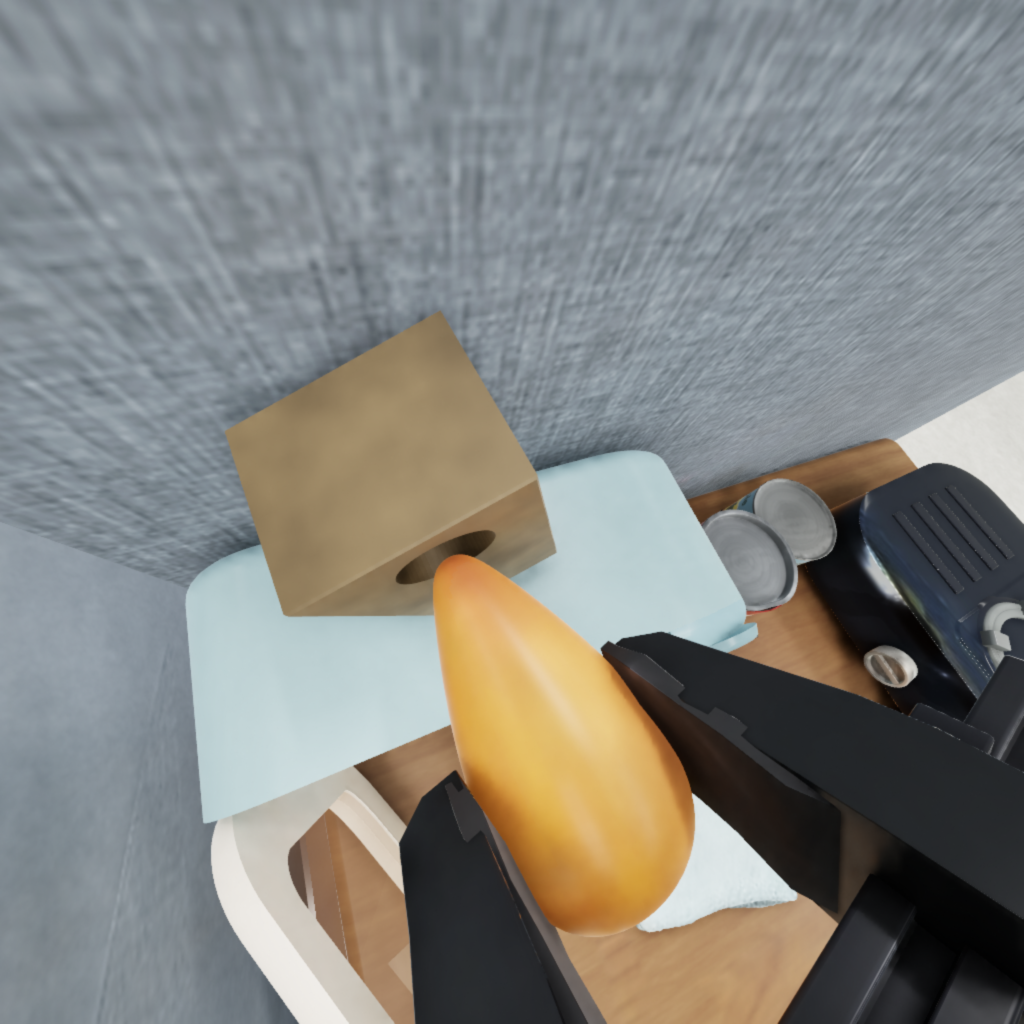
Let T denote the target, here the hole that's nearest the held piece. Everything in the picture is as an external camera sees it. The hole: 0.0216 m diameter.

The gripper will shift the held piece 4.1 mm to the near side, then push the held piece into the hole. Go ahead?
No. That move goes the wrong way. Swing the held piece's tail end 5° left, pivoting on its leading end. Move the held piece 4.1 mm to the far side. Then slide it straight in.

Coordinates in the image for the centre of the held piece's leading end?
(447, 558)

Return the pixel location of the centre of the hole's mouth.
(447, 558)

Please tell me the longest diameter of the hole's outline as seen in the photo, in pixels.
109

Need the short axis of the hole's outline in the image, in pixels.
28

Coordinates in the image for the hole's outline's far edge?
(453, 569)

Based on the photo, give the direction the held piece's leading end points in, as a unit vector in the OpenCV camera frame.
[-0.53, -0.80, 0.28]

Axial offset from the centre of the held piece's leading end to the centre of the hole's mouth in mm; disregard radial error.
1.1 mm
